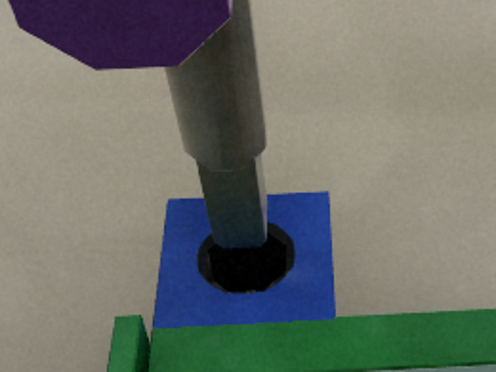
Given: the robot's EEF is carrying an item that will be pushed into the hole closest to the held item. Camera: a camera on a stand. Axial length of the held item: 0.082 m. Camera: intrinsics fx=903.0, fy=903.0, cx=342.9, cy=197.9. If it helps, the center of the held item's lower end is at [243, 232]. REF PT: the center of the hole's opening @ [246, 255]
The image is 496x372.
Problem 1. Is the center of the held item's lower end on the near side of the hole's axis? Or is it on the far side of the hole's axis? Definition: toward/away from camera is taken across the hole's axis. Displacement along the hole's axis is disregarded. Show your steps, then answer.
Lower end at [243, 232], hole at [246, 255]
Gap along the axis ≈ 7.4 mm
Pushed straight in, it lands at [247, 263]
Its miss has a component of 7.8 px to the near side
Scale that way ≈ 4.68 px/mm
Offset = 7.8 / 4.68 = 1.7 mm
Answer: near side

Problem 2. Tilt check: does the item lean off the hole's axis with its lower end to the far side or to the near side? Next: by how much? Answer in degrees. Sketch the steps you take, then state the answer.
If it were straight, the item would be seen about 43° from end-on
It's seen about 37° from end-on
Its upper end leans 43 - 37 = 6° to the near side, so its lower end points to the far side
Answer: 6° to the far side

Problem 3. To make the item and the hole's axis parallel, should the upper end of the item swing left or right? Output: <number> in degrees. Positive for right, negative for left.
1
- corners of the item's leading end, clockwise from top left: [221, 215], [265, 213], [265, 249], [219, 252]
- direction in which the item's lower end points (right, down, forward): [0.02, 0.62, 0.78]
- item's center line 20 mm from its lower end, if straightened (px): [228, 136]
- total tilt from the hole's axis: 6°
